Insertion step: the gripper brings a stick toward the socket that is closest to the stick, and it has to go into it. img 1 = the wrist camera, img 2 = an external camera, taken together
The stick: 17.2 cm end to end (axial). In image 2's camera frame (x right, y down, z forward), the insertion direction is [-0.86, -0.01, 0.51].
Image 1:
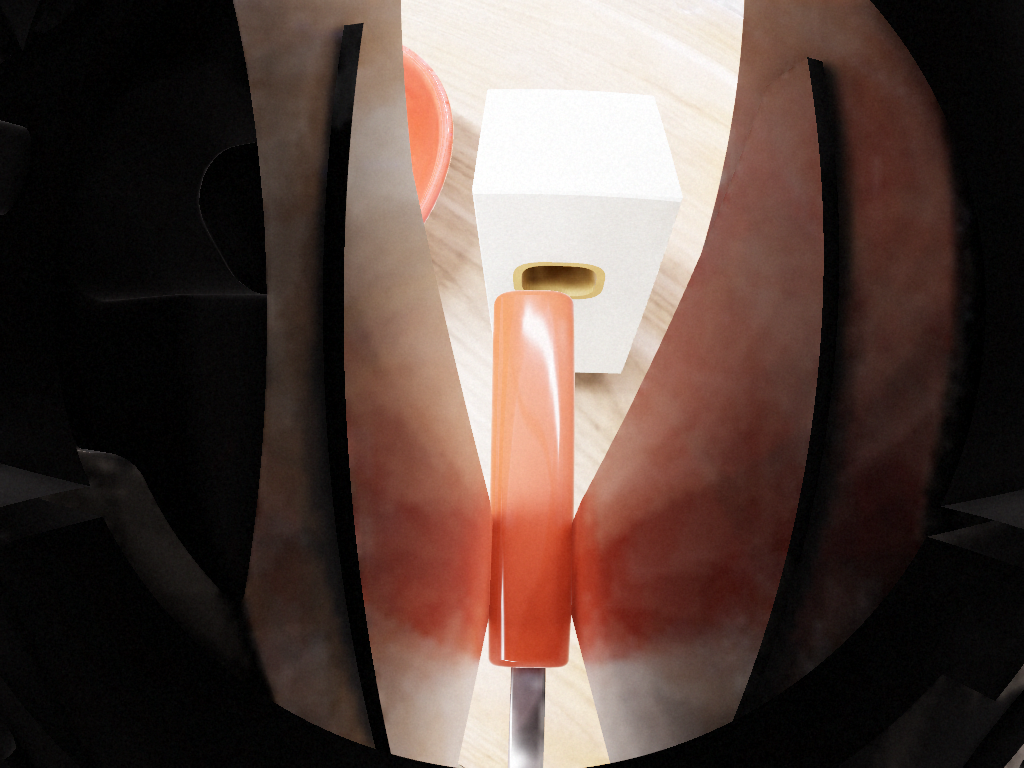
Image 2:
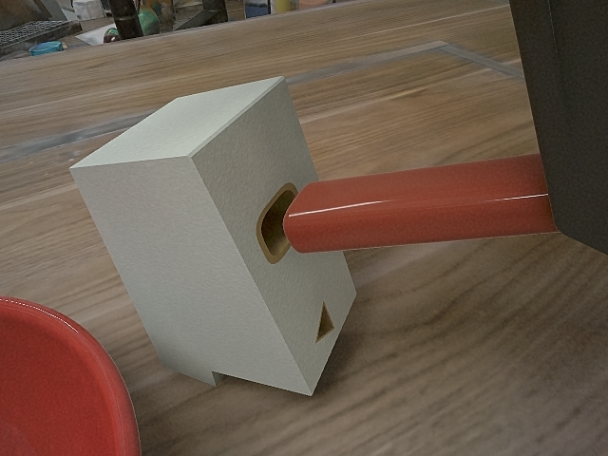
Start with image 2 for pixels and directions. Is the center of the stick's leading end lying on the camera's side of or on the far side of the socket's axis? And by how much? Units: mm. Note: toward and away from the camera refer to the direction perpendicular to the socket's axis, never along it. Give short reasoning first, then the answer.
Image 2: leading end at (297, 218), socket at (282, 222)
Image 1: leading end at (533, 299), socket at (558, 281)
Let g be the gap along the axis, d the offset away from image 2's camera, and s the offset downward in image 2
s ≈ -1.1 mm
In image 2 it looks 3.9 mm out along the axis: 0.83 g + 0.55 d = 3.9
In image 1 it looks -6.5 mm across the axis (right is positive): 0.77 d - 0.64 s = -6.5
Solving: g = 10.9 mm, d = -9.4 mm
Final answer: 9.4 mm to the camera's side

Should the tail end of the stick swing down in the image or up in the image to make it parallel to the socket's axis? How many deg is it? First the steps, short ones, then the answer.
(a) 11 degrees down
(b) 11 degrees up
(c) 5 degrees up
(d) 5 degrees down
Leading end at (297, 218)
50 mm back along its center line: (506, 198)
If it were straight, that would be at (507, 218)
The difference has a component of 20.0 px up in the image
At about 4.98 px/mm, that's 20.0 / 4.98 = 4.0 mm
Its tail end leans asin(4.0 / 50) = 5° that way, so its leading end points down in the image
Final answer: d

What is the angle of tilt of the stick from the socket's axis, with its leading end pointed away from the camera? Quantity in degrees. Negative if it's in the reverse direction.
2
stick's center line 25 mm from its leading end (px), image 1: (533, 384)
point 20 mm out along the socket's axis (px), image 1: (559, 343)
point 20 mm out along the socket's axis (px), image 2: (343, 222)
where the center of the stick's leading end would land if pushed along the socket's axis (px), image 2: (263, 218)
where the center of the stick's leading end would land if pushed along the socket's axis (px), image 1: (534, 266)
